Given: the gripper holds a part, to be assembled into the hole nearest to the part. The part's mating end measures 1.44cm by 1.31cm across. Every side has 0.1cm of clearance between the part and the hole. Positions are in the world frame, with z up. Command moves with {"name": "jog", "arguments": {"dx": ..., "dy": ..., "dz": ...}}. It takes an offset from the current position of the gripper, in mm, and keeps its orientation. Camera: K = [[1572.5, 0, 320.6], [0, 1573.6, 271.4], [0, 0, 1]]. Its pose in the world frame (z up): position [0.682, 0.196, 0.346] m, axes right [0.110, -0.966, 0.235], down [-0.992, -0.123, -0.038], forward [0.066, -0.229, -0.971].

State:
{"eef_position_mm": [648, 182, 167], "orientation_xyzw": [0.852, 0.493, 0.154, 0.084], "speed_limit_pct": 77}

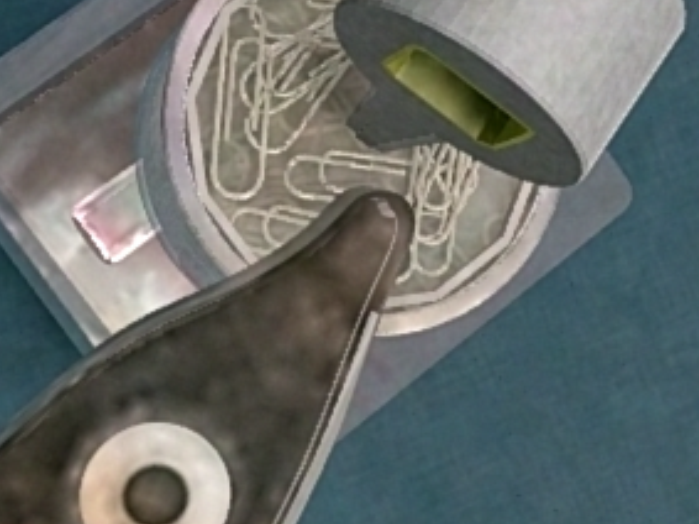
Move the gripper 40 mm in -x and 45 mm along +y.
{"name": "jog", "arguments": {"dx": -40, "dy": 45, "dz": 0}}
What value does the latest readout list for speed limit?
77%
